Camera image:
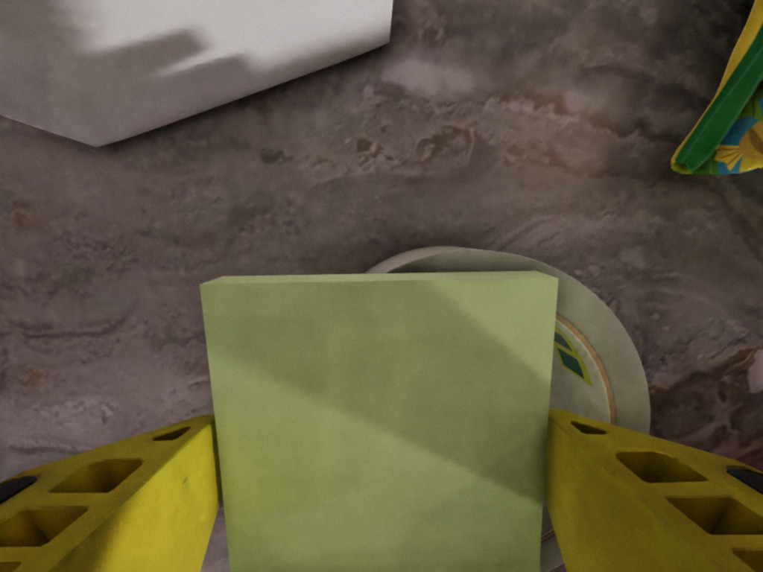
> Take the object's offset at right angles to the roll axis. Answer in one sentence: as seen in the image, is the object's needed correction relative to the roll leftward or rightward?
Its needed correction is rightward.

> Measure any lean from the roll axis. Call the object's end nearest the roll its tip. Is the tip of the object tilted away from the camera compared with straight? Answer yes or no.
no

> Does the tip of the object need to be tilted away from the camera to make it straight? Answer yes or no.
yes

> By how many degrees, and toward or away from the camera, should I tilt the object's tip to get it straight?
3 degrees, away from the camera.

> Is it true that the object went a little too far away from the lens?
No
